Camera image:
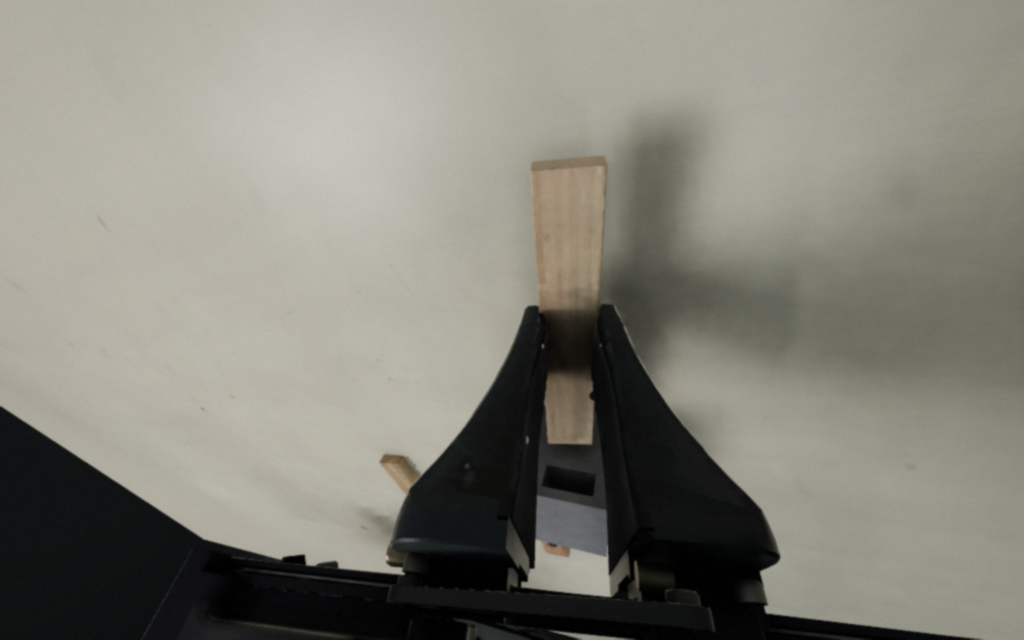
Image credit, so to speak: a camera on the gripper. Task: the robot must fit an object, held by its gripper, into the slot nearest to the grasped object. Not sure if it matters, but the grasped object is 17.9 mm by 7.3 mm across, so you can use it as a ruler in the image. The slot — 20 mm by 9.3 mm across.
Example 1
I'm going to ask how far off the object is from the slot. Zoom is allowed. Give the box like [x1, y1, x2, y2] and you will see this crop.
[470, 310, 680, 520]
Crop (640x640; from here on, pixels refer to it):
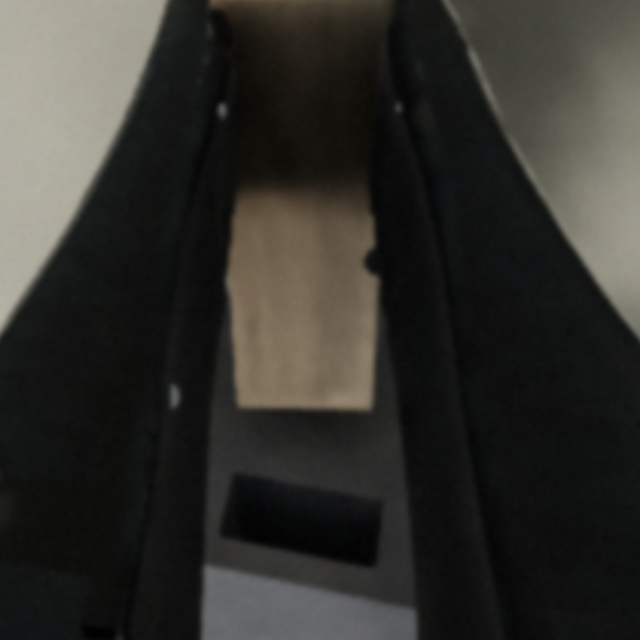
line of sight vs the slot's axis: 30°
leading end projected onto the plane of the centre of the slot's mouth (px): (305, 417)
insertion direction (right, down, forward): [0.12, 0.79, 0.60]
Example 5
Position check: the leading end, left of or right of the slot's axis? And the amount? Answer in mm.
right, 1 mm
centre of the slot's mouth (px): (301, 518)
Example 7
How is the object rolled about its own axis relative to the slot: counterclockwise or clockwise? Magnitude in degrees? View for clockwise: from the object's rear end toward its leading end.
counterclockwise, 11°
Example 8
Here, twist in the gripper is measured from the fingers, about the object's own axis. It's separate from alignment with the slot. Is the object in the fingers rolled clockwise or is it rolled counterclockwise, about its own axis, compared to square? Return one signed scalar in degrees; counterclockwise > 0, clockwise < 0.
1
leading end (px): (304, 386)
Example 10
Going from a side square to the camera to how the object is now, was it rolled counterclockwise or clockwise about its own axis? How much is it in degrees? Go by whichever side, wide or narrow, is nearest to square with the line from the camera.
counterclockwise, 1°
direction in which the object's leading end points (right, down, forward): [0.10, 0.79, 0.60]
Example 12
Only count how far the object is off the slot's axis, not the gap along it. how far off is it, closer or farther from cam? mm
farther, 15 mm
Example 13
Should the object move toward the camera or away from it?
toward
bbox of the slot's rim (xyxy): [218, 472, 383, 569]
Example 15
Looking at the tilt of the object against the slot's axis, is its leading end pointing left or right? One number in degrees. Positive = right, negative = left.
-1
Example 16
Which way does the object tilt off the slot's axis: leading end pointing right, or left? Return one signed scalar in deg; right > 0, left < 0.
-1
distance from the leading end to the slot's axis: 15 mm
